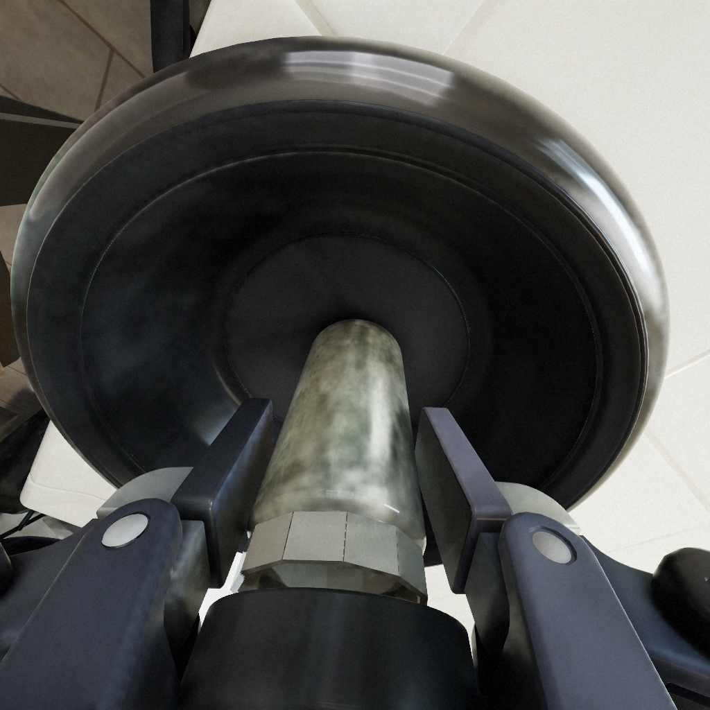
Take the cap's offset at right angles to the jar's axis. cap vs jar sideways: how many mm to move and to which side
1.8 mm, left
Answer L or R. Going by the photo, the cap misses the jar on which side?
R
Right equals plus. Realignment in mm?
-1.8 mm
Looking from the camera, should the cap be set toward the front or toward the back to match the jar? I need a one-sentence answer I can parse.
It should be set toward the back.
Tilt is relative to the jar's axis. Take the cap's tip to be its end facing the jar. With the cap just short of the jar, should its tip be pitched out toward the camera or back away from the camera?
Back away from the camera
